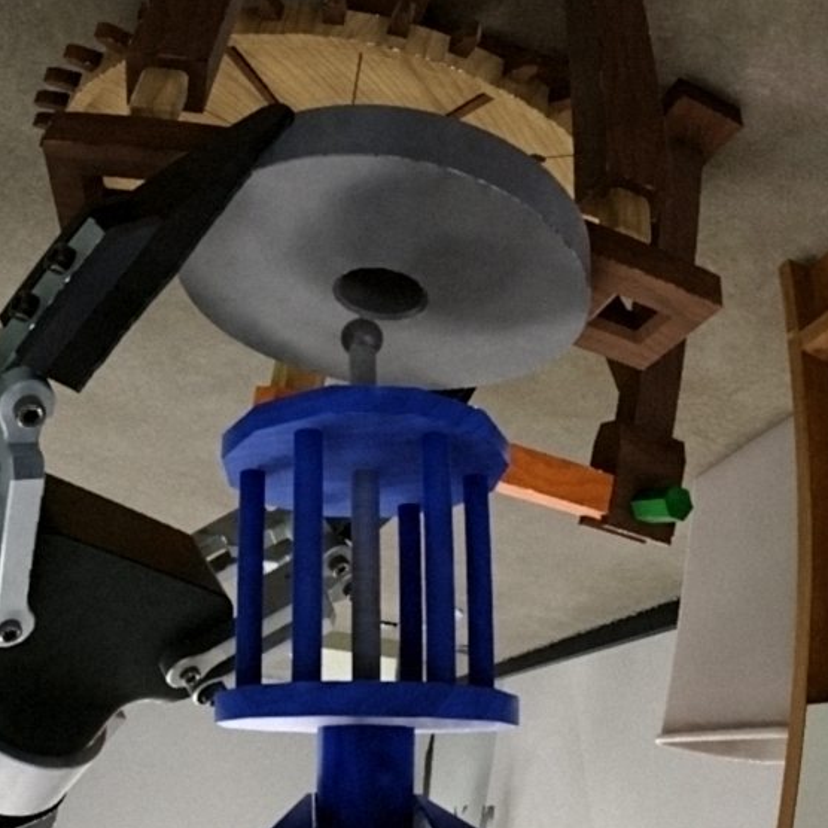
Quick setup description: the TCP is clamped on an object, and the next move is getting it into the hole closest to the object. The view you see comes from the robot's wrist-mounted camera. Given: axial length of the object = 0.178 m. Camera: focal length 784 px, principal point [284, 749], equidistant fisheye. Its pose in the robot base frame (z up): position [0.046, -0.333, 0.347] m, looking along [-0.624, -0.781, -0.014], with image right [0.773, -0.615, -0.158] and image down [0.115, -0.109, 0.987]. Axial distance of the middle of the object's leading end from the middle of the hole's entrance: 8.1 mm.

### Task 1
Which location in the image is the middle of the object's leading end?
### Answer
[361, 320]

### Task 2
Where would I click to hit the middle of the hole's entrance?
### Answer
[380, 294]

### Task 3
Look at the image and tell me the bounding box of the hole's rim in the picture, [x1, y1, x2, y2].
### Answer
[335, 269, 425, 318]

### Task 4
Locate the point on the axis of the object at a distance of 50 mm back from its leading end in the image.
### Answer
[365, 573]

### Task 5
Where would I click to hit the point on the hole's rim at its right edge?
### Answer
[425, 302]

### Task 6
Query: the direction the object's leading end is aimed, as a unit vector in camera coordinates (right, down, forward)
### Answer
[0.01, -1.00, 0.02]

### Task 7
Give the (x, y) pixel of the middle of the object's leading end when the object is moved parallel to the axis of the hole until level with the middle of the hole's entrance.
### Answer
[366, 287]

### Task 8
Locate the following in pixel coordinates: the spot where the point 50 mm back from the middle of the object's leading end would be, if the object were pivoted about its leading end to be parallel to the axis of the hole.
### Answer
[322, 569]

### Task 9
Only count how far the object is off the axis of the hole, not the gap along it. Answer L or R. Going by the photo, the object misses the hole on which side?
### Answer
L

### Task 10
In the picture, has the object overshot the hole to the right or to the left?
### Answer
It has overshot to the left.

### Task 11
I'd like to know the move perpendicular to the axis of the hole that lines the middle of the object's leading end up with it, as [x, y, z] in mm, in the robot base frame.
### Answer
[1.1, -3.2, 0.0]

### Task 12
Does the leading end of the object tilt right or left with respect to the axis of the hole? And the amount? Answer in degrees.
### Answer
left, 8°

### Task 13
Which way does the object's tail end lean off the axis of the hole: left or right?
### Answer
right

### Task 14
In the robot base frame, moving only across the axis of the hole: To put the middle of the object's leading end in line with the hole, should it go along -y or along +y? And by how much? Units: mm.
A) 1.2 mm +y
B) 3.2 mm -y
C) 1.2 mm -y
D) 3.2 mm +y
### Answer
B

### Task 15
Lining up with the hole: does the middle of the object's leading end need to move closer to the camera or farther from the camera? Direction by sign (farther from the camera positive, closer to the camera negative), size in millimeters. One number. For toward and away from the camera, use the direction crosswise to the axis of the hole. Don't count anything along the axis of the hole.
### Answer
1.9

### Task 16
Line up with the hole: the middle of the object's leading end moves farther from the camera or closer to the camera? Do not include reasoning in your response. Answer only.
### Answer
farther

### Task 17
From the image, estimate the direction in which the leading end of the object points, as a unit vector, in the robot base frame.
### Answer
[-0.12, 0.08, -0.99]

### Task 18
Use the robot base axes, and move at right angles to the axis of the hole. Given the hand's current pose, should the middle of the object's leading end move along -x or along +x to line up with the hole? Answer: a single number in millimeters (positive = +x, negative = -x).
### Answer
1.1
